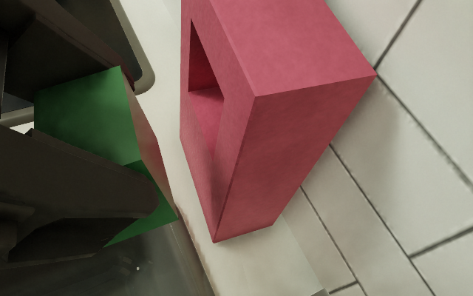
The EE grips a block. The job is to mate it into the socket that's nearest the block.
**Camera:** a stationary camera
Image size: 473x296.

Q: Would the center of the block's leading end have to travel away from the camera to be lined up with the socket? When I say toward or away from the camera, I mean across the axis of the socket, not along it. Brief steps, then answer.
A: Leading end at (151,146), socket at (202,94)
Gap along the axis ≈ 23.5 mm
Pushed straight in, it lands at (220,131)
Its miss has a component of 10.7 px towards the camera
Scale that way ≈ 0.69 px/mm
Offset = 10.7 / 0.69 = 15.5 mm
So: Yes
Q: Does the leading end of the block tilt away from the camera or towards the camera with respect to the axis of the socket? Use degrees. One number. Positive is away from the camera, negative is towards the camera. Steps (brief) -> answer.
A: If it were straight, the block would be seen about 87° from end-on
It's seen about 97° from end-on
Its rear end leans 97 - 87 = 10° away from the camera, so its leading end points towards the camera
So: -10
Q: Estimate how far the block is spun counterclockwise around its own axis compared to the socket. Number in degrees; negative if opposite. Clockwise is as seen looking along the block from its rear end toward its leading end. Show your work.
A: Across its leading end, its midline runs from (140,106) to (163,194)
Matched to the socket, that would run from (139,103) to (165,197)
So it's rolled about 6° counterclockwise
So: 6
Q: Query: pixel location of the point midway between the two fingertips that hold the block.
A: (121,150)
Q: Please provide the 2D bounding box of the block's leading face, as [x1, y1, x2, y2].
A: [119, 65, 179, 219]
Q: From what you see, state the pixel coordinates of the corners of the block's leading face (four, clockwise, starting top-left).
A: (119,65), (157,138), (179,219), (141,159)
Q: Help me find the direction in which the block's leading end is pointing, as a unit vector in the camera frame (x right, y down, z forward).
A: [0.94, -0.33, 0.11]
